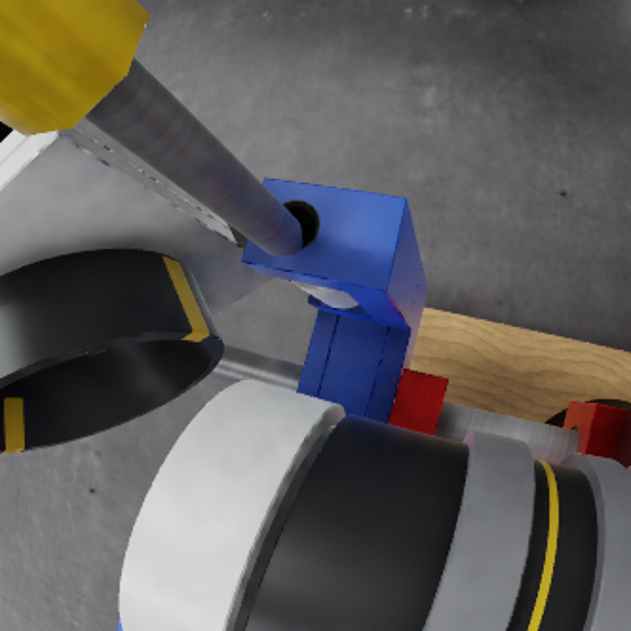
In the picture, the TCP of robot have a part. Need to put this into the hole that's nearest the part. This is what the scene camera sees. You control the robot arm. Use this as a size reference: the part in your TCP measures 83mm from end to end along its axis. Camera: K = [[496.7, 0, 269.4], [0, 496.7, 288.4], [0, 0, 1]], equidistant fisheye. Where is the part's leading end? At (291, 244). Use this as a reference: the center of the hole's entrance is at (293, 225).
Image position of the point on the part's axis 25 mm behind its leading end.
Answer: (220, 182)

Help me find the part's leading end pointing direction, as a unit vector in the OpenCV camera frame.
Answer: [0.38, 0.23, 0.89]

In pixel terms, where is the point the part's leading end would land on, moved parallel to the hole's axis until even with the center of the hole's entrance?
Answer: (293, 246)

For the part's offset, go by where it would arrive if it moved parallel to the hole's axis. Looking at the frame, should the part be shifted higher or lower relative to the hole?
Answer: Higher

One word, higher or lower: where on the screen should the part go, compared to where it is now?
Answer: higher

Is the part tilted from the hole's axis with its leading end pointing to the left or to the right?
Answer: Right

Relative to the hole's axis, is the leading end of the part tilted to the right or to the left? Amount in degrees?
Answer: 3.0° right

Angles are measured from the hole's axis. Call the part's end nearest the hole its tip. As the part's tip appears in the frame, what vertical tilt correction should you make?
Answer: Tip tilted up

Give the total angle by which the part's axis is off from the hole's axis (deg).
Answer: 3.9
